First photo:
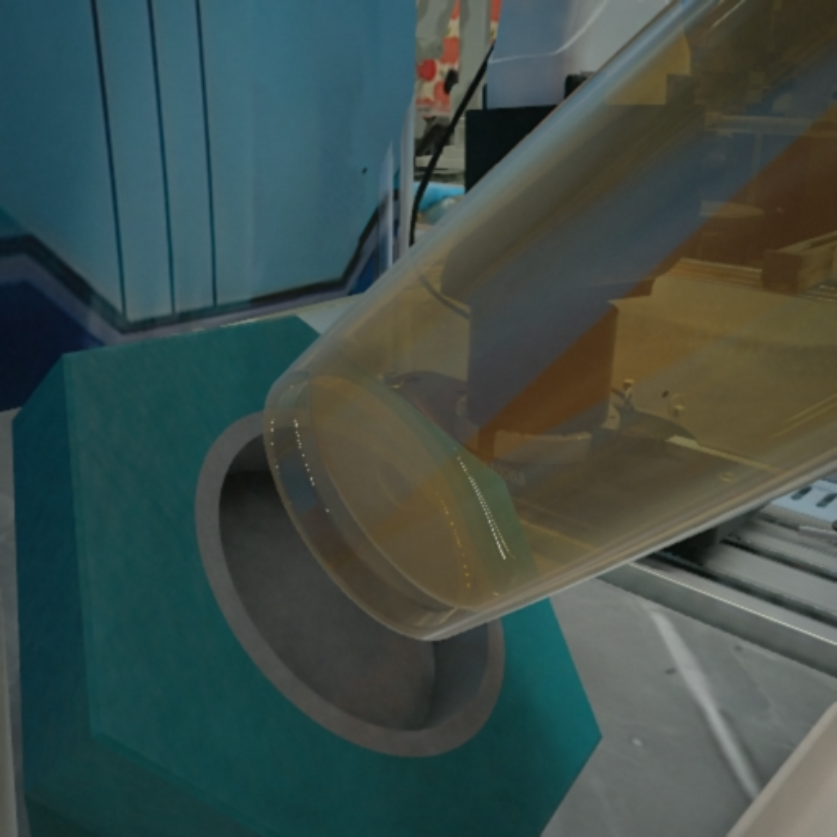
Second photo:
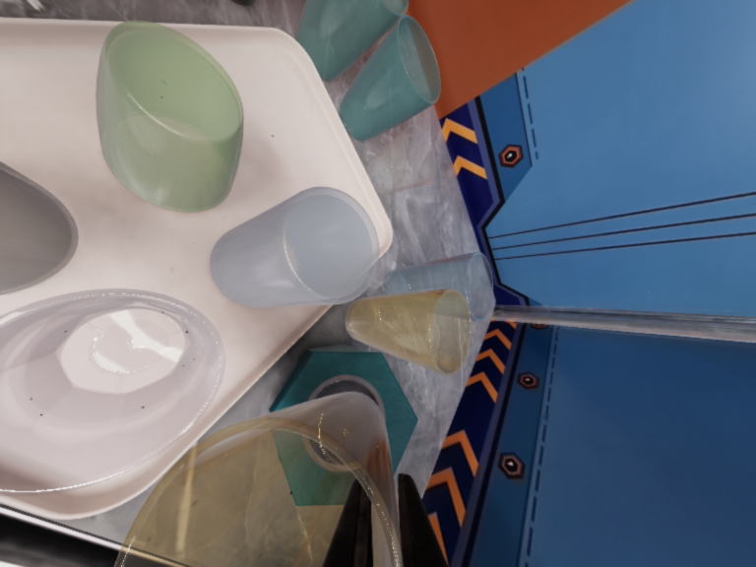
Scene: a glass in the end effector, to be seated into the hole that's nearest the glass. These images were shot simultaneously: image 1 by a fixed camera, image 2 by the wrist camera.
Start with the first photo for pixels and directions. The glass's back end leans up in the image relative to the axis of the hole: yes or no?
No

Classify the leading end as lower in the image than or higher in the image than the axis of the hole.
Higher

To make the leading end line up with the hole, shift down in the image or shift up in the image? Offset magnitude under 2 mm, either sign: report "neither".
Down

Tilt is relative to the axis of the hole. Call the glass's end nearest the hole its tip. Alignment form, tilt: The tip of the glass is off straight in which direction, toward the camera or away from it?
The tip is off straight by 9° toward the camera.

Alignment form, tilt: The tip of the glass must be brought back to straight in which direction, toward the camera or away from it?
The tip must be brought back 9° away from the camera.
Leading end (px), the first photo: (371, 501)
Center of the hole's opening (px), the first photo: (365, 565)
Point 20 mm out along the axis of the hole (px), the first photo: (432, 512)
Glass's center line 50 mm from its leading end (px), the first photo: (585, 359)
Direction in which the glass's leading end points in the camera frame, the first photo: [-0.77, 0.53, 0.37]
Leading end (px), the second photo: (351, 429)
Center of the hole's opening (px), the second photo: (344, 419)
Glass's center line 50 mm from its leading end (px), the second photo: (336, 453)
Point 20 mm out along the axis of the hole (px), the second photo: (342, 424)
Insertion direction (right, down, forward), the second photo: [-0.07, 0.39, 0.92]
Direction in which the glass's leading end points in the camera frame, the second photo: [0.09, 0.30, 0.95]
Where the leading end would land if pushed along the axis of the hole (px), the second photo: (351, 426)
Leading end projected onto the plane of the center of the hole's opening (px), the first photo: (340, 526)
